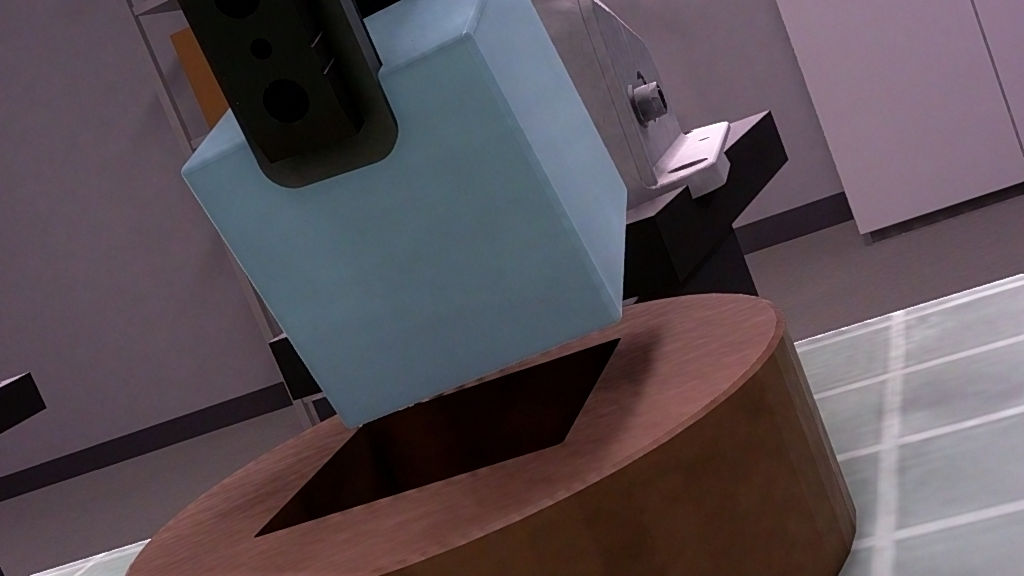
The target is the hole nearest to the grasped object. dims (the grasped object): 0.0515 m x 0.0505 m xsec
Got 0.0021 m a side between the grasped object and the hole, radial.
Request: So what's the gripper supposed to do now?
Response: Tilt the grasped object's upper end 7° right and 13° away from the camera, pivoting on its lower end. Roll it 2° clockwise, as seen from its upper end. Move the grasped object 15.9 mm left and 7.4 mm toward the camera. Then push it straight in.
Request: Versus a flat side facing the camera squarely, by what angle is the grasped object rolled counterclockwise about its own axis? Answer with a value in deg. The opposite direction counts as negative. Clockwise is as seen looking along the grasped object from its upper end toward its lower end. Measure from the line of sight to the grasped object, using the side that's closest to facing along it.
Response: -19
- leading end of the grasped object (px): (497, 304)
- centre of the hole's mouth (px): (450, 430)
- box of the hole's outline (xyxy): [251, 336, 622, 539]
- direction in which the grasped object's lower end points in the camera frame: [0.46, 0.81, 0.37]
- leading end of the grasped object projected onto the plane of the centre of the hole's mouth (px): (530, 386)
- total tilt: 15°
